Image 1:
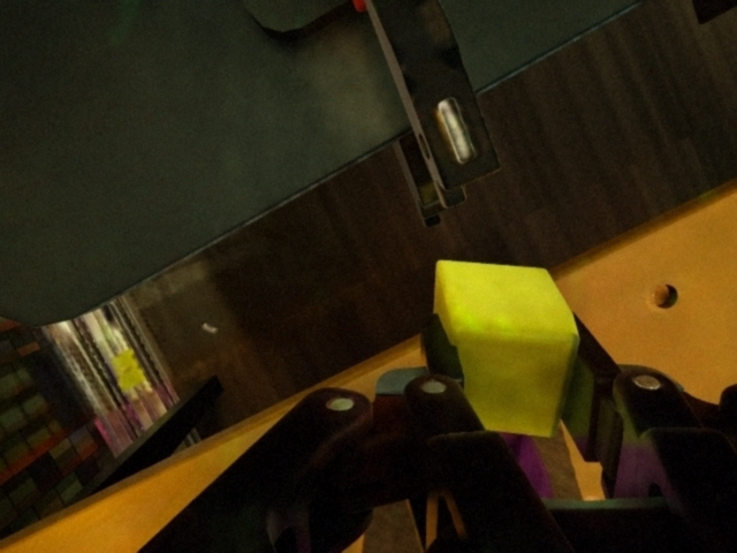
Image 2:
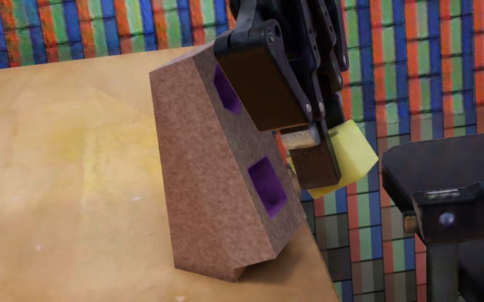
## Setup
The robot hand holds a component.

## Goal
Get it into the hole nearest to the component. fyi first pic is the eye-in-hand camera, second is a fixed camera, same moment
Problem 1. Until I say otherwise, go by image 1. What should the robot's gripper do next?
Swing the component's rear end 3° left and 8° away from the camera, pivoting on its leading end. Move the component 1.8 mm away from the camera. Then slide it straight in.

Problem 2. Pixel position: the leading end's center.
(488, 394)

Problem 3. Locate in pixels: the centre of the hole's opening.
(483, 458)

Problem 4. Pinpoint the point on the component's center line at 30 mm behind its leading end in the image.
(500, 308)

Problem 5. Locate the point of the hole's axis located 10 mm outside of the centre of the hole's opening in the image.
(485, 432)

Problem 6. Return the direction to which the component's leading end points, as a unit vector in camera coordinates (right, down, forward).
[0.01, 0.82, 0.58]

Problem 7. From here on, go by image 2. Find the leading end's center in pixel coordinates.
(306, 169)

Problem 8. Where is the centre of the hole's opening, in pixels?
(267, 184)

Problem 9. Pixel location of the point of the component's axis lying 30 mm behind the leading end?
(352, 148)

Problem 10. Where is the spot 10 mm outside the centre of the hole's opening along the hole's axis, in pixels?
(283, 180)

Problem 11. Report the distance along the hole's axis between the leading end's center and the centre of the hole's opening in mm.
25.3 mm

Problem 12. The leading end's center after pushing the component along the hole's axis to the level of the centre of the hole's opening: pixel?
(266, 181)

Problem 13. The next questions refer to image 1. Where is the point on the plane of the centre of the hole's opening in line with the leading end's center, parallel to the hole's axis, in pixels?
(483, 462)

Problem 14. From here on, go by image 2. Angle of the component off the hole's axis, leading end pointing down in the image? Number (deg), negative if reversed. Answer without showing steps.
+7

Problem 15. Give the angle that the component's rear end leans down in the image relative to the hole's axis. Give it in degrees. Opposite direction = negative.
-7
